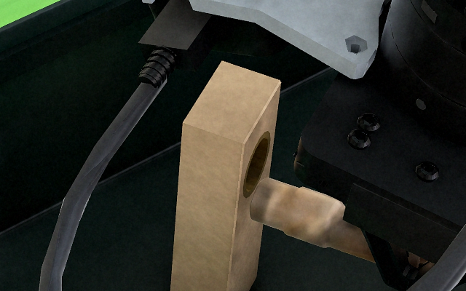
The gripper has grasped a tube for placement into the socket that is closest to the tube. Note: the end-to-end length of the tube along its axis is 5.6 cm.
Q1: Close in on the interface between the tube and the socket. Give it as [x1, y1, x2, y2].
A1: [180, 71, 400, 291]
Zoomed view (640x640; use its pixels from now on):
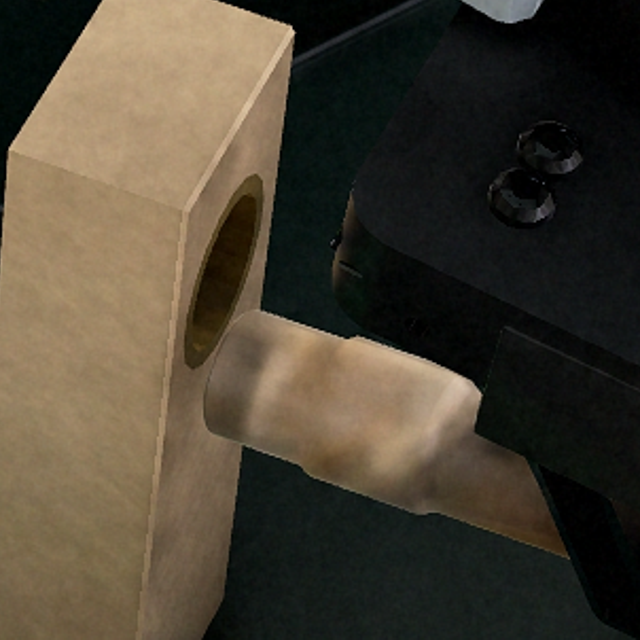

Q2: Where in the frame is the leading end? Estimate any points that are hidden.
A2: (225, 368)

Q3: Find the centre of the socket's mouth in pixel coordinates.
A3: (224, 271)

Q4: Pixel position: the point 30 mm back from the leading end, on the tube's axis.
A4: (486, 460)

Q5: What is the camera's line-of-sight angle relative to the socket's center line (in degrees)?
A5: 78°

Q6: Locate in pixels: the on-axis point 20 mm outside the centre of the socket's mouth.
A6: (394, 331)

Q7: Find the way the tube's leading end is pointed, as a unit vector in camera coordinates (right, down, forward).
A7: [-0.92, -0.32, 0.24]

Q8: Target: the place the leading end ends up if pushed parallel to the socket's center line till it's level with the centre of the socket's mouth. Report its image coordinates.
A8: (178, 352)

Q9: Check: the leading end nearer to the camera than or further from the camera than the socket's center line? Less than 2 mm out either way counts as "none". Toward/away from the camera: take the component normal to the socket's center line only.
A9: nearer

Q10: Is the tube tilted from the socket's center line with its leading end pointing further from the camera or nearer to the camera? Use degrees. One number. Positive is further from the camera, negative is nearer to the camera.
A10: 1

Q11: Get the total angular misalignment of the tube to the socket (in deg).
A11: 1°
